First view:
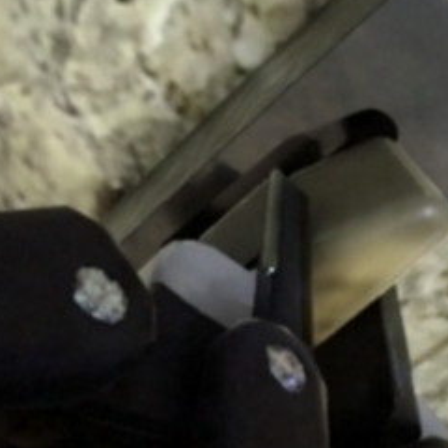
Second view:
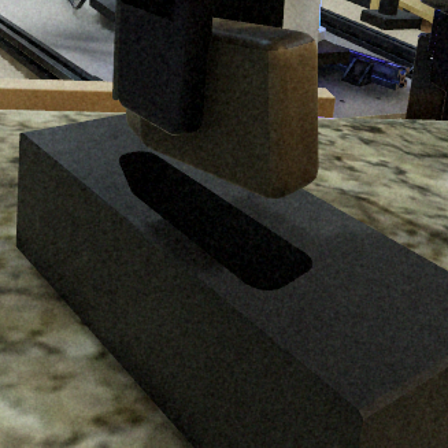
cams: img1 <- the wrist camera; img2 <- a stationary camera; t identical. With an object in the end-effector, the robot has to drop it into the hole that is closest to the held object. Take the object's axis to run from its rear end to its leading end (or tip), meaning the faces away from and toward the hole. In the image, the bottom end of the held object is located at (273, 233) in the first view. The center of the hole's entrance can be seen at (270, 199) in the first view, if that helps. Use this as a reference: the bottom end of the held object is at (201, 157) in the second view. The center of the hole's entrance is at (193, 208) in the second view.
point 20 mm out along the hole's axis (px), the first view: (268, 261)
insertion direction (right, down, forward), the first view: [0.00, -0.44, 0.90]
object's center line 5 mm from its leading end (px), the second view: (200, 133)
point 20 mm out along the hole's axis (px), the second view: (202, 115)
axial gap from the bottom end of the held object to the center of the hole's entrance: 10.9 mm
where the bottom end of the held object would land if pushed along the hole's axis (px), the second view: (196, 207)
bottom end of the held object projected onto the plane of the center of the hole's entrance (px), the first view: (273, 201)
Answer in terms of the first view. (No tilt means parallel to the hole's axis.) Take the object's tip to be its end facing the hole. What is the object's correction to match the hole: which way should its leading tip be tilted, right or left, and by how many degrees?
Right, 5 degrees
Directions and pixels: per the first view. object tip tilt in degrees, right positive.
-5
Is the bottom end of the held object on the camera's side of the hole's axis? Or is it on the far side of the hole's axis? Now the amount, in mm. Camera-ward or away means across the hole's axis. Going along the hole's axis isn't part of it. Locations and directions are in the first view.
far side, 0.5 mm
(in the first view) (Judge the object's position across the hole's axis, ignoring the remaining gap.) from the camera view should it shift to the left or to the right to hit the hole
to the left
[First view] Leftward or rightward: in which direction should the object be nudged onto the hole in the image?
Leftward
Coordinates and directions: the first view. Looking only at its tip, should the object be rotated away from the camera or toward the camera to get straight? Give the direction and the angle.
Toward the camera, 7°
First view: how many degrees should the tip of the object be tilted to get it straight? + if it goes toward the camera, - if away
+7°
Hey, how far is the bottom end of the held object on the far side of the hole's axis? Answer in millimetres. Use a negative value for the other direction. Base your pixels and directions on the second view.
+0.6
